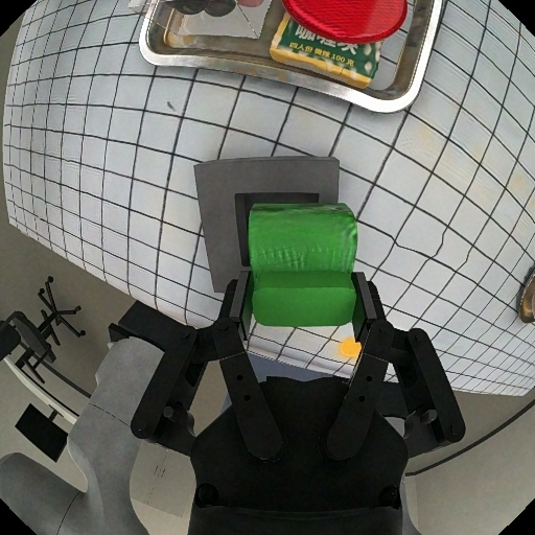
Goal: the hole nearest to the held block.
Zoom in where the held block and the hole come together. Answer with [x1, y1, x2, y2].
[190, 110, 410, 330]
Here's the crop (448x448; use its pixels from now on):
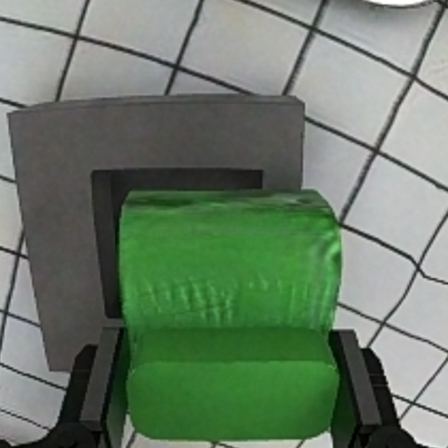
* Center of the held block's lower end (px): (223, 274)
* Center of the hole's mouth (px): (178, 249)
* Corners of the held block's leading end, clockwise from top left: (127, 189), (317, 188), (303, 348), (140, 348)
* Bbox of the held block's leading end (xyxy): [127, 188, 317, 348]
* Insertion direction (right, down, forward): [0.15, -0.50, 0.85]
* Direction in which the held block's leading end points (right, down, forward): [0.08, -0.49, 0.87]
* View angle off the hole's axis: 23°
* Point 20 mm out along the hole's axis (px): (172, 270)
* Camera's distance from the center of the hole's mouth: 20.1 cm
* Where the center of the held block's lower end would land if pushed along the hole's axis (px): (225, 249)
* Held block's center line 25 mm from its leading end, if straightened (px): (220, 307)
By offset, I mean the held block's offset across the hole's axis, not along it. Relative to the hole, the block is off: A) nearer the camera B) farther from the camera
A
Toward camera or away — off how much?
4.1 mm toward the camera.
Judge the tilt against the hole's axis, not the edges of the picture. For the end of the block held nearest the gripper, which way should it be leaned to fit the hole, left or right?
left
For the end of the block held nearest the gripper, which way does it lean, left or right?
right
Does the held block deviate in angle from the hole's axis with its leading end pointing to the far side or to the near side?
Far side
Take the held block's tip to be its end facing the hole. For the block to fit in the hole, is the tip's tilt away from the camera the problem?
Yes
